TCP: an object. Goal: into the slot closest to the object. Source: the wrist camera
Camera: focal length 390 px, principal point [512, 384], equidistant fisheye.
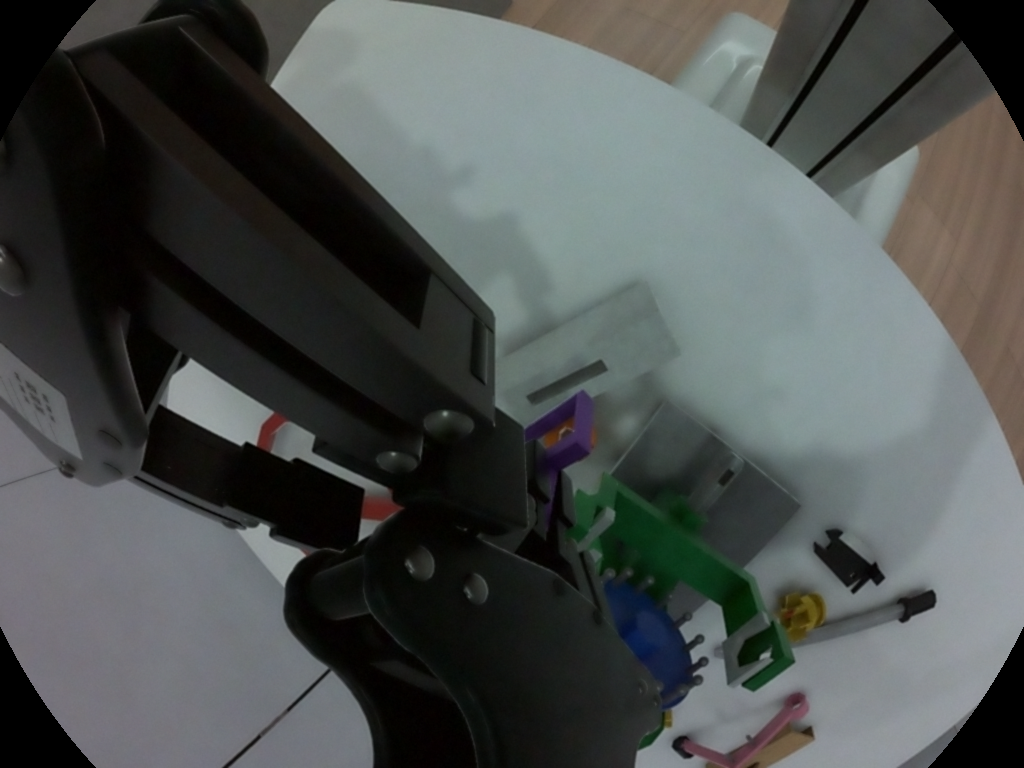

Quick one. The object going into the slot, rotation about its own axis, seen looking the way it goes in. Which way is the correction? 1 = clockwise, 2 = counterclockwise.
1
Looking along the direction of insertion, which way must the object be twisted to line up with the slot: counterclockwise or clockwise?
clockwise
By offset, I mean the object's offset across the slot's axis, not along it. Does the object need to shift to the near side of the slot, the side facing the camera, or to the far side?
far
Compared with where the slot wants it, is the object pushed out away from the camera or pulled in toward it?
Pulled in
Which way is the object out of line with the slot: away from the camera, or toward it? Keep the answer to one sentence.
It is out of line toward the camera.
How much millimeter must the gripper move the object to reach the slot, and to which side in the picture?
6 mm to the right
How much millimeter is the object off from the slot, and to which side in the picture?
6 mm to the left
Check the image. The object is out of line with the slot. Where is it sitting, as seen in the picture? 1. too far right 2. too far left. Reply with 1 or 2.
2
